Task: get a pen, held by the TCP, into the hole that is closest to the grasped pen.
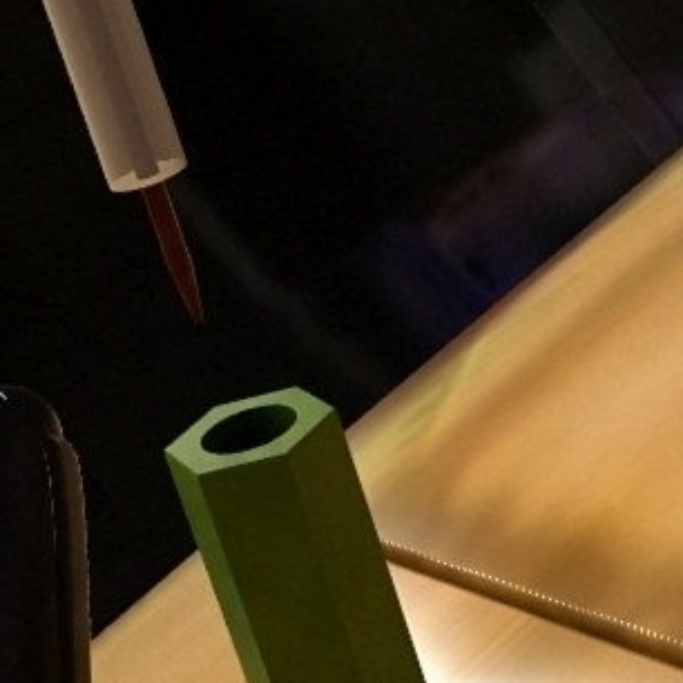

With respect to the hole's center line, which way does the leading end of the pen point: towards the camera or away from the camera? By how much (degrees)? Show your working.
Leading end at (199, 321)
30 mm back along its center line: (102, 41)
If it were straight, that would be at (102, 42)
The difference has a component of 0.9 px away from the camera
At about 1.98 px/mm, that's 0.9 / 1.98 = 0.5 mm
Its tail end leans asin(0.5 / 30) = 1° that way, so its leading end points towards the camera
=> 1° towards
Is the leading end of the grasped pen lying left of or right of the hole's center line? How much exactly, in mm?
1.1 mm left
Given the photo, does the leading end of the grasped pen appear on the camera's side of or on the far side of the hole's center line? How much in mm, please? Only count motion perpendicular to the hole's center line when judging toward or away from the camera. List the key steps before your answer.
Leading end at (199, 321), hole at (248, 429)
Gap along the axis ≈ 14.1 mm
Pushed straight in, it lands at (242, 444)
Its miss has a component of 12.2 px towards the camera
Scale that way ≈ 3.82 px/mm
Offset = 12.2 / 3.82 = 3.2 mm
=> 3.2 mm to the camera's side
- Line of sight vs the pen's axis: 71°
